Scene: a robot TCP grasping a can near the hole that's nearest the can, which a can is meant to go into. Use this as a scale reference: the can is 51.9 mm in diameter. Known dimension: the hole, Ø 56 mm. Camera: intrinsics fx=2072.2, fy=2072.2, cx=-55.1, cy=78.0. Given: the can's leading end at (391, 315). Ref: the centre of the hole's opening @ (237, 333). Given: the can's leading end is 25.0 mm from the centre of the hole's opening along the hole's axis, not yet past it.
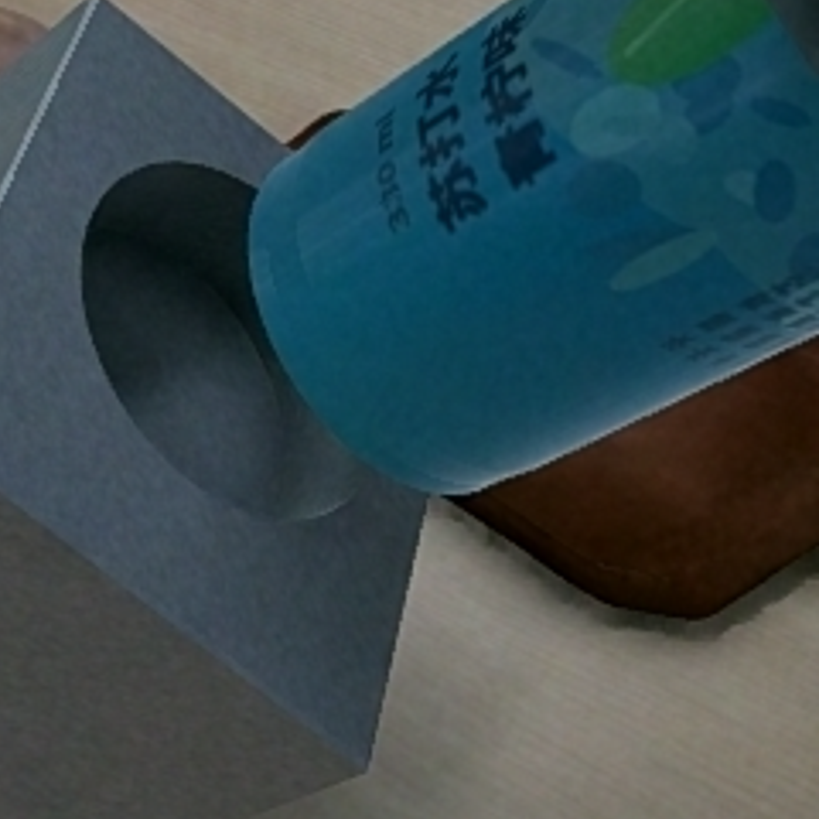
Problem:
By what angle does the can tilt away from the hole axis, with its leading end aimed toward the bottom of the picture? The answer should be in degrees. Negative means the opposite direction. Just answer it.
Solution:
-0.5
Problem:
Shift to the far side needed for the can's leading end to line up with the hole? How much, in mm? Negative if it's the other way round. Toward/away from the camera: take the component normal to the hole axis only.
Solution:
0.0
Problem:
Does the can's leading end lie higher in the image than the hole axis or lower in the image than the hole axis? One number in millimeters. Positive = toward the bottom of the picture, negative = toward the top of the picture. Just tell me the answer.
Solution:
+8.9
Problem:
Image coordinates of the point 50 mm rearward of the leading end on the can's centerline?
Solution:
(684, 145)
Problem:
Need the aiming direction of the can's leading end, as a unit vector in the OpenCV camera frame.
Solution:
[-0.55, 0.48, 0.68]
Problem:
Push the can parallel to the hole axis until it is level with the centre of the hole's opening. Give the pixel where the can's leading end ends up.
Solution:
(271, 387)
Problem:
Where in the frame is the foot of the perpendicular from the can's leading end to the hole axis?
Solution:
(355, 259)
